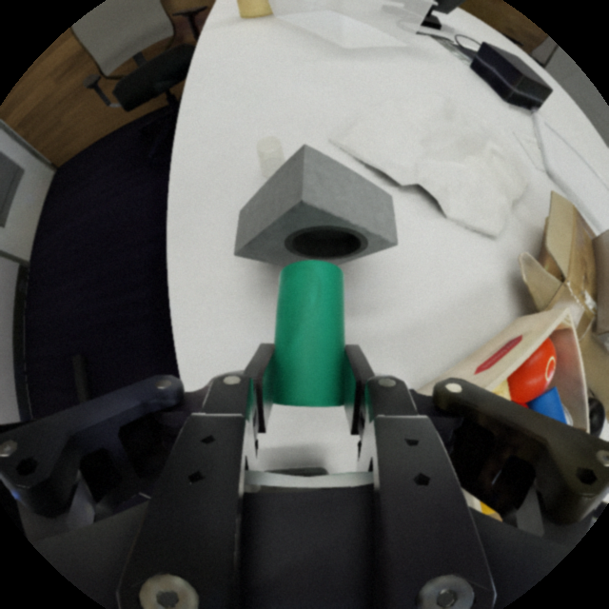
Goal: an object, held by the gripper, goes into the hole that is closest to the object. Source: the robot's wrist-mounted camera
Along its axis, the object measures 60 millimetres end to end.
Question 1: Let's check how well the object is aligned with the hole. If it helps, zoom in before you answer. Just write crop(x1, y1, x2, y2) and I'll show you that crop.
crop(200, 130, 460, 390)
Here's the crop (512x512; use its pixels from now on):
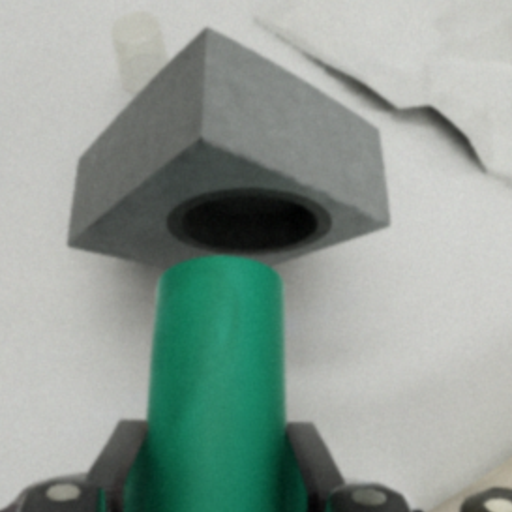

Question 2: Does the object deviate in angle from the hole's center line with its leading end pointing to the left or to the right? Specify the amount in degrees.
0 deg

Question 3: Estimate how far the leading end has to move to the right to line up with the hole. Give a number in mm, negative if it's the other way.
7

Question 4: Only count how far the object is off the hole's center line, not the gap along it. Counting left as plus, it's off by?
7 mm

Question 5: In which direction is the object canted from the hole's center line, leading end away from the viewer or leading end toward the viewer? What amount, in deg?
Away, 10 deg

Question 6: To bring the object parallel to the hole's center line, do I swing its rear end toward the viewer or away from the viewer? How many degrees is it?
Away, 10 deg

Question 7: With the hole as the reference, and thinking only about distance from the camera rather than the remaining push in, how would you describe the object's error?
Closer to the camera than the target

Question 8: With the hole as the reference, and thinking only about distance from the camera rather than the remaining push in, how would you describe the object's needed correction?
Further from the camera

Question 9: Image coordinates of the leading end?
x=220, y=285

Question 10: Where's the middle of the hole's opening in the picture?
x=248, y=226

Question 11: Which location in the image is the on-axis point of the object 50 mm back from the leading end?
x=215, y=495

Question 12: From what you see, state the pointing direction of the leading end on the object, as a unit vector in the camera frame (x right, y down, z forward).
[0.03, -0.94, 0.35]

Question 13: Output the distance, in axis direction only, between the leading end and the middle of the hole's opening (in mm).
18 mm

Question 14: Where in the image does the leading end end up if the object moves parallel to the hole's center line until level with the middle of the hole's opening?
x=222, y=216
